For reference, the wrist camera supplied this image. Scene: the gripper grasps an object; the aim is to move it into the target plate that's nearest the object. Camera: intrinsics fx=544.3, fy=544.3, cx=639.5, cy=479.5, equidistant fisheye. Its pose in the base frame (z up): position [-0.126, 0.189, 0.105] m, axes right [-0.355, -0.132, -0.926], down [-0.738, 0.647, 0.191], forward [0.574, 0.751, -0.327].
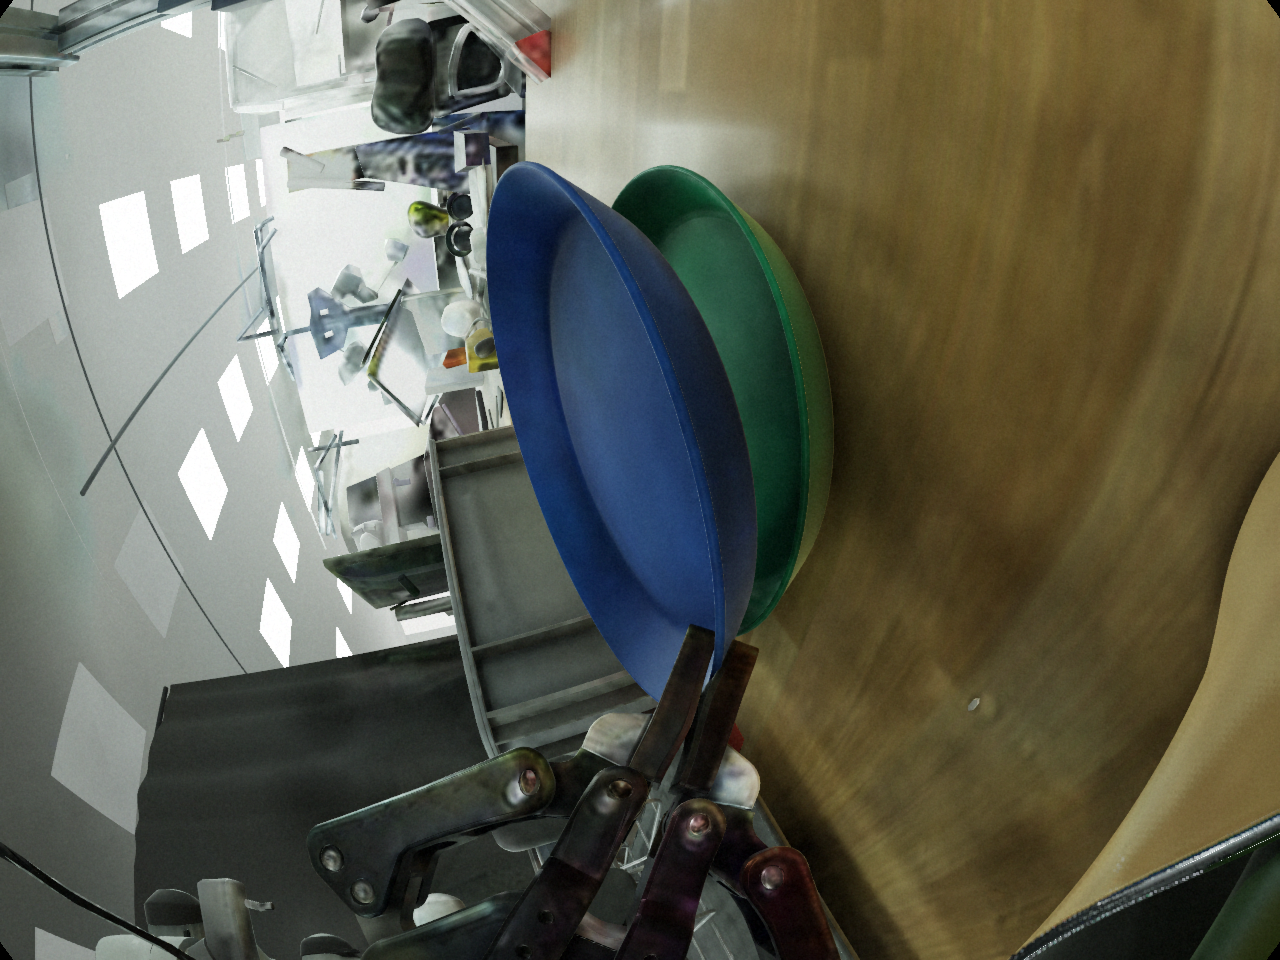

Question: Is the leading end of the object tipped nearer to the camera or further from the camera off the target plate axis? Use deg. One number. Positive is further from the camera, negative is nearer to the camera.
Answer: 1

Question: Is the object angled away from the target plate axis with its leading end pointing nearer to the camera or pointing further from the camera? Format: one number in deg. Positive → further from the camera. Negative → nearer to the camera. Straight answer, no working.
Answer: 1

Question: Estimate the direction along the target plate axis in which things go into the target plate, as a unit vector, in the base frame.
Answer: [0.00, 0.00, -1.00]

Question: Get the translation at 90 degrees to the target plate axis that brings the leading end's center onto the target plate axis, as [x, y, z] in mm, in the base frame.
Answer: [19.3, 9.9, 0.0]

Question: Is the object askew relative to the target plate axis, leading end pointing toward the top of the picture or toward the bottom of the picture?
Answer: Up

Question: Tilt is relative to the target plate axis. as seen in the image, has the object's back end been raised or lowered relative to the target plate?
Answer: it's been lowered.

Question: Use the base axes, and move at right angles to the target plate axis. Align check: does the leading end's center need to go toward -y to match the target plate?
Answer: No

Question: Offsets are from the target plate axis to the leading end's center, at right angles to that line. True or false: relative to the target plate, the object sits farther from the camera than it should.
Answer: False

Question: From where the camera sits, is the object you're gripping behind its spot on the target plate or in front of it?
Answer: In front

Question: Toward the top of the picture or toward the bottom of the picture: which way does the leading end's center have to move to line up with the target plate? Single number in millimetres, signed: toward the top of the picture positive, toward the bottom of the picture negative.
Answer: 6.9

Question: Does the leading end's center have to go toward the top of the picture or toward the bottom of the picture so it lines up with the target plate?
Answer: Up

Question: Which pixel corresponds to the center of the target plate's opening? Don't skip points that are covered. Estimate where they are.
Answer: [657, 407]

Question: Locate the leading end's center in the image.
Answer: [627, 431]

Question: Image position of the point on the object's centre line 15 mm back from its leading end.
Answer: [587, 444]

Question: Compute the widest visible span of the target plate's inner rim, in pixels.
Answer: 468

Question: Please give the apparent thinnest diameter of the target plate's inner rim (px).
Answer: 200

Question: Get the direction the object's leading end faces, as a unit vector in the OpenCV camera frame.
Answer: [0.89, -0.32, 0.33]

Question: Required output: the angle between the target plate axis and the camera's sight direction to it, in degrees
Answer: 68

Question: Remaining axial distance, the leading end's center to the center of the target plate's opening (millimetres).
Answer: 21.0 mm

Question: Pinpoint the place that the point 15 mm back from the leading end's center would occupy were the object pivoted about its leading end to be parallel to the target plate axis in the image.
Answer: [586, 438]

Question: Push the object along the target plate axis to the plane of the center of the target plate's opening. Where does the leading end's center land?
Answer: [682, 422]

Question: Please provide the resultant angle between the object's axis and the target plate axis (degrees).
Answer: 8
